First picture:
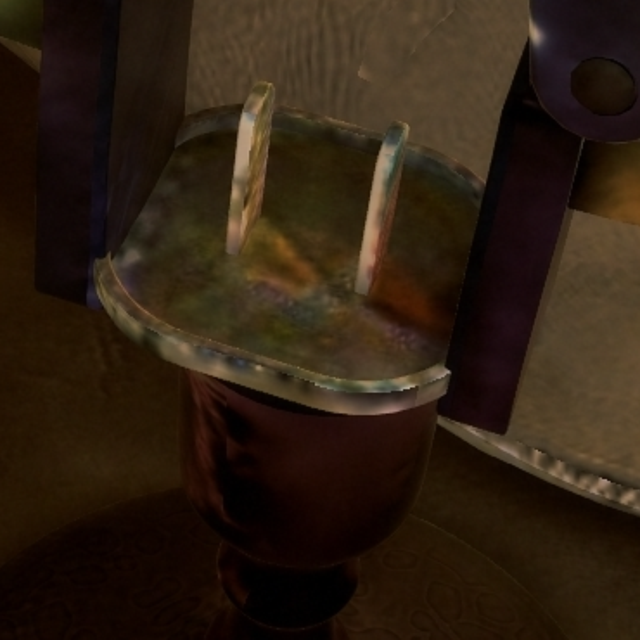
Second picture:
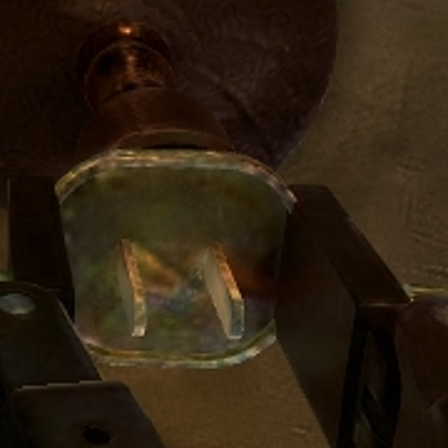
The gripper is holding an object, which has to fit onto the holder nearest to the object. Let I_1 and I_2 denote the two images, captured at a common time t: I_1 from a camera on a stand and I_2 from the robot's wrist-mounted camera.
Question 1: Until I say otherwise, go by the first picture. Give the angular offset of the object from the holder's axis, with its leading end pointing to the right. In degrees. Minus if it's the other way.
-1
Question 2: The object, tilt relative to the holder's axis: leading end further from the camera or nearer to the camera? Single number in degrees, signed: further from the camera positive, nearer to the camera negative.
1
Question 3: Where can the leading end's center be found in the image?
(304, 262)
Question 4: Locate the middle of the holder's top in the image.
(320, 299)
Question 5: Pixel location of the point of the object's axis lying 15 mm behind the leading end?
(322, 144)
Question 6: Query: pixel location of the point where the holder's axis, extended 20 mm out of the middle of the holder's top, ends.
(340, 145)
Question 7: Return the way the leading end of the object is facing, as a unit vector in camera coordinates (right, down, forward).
[-0.12, 0.74, 0.66]
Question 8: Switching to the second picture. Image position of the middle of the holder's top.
(170, 222)
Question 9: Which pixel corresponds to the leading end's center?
(165, 255)
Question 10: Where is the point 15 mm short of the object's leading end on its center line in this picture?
(183, 308)
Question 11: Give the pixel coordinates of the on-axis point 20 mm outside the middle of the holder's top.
(192, 288)
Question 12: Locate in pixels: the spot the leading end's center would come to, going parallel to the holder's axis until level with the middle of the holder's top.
(159, 234)
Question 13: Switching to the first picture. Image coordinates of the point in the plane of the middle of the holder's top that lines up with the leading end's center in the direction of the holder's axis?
(299, 310)
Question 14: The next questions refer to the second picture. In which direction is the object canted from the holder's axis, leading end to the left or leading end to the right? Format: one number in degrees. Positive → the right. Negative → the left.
-1
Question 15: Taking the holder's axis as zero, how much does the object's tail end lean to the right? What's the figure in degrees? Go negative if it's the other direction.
1
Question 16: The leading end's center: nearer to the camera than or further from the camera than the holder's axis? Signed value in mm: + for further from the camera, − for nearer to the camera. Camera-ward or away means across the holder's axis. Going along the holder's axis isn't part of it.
1.6
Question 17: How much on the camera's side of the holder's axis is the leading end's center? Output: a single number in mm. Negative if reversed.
-1.6
